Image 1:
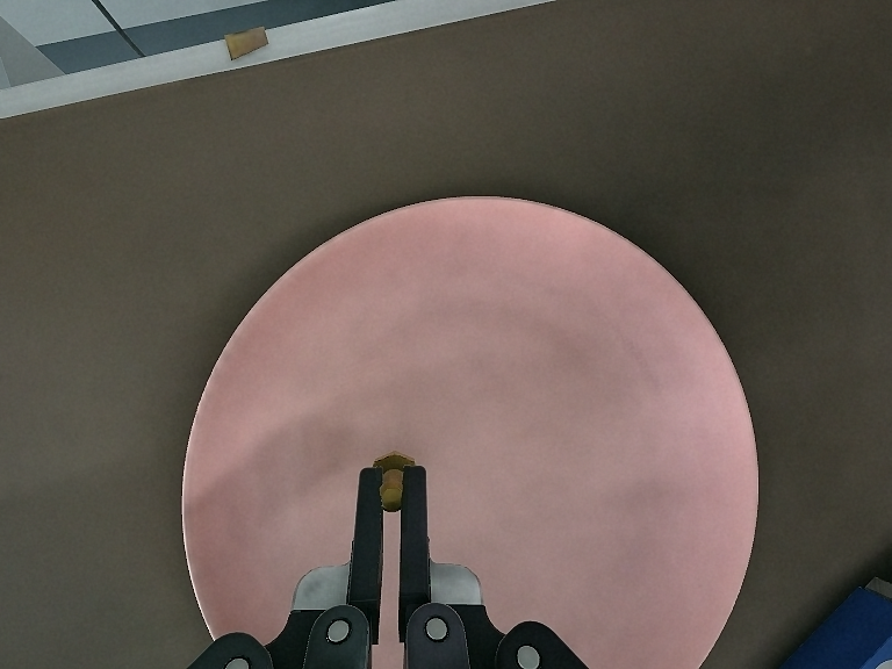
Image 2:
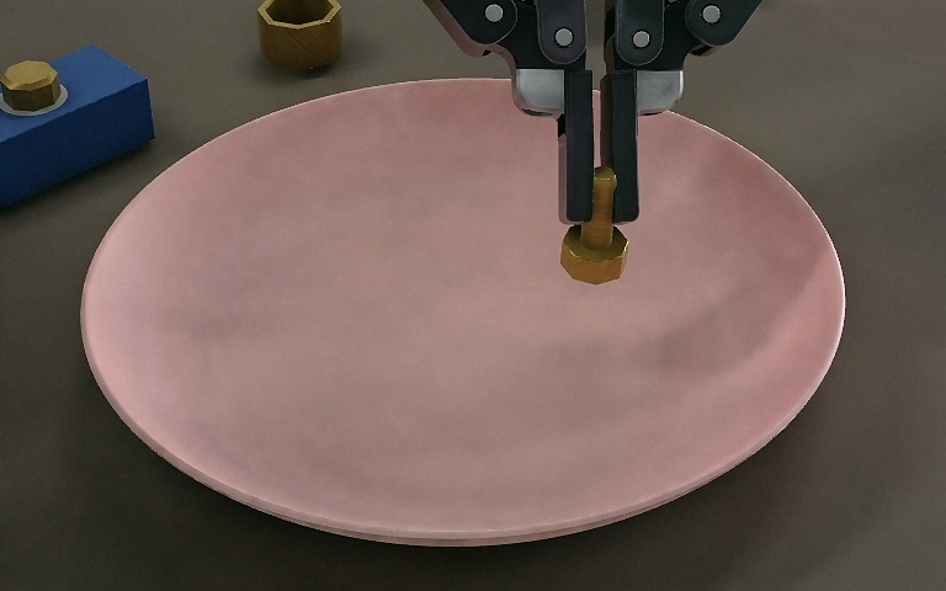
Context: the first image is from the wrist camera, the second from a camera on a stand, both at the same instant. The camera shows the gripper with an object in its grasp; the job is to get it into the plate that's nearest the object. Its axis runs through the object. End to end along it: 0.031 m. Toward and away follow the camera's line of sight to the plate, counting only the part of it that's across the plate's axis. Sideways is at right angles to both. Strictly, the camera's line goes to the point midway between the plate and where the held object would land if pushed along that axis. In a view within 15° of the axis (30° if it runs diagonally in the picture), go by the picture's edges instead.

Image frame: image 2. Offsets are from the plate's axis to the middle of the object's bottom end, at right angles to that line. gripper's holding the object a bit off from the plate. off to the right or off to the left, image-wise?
to the right

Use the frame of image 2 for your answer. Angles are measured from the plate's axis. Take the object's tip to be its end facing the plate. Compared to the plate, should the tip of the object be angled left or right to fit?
Right.

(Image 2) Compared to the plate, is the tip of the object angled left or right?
Left.

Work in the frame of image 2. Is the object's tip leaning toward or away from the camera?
It's leaning away from the camera.

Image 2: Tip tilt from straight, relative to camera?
4° away from the camera.

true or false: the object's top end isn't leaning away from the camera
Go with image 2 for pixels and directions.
true

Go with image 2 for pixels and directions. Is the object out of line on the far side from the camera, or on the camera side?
On the camera side, 1 mm.

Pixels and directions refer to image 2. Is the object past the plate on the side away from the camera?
No
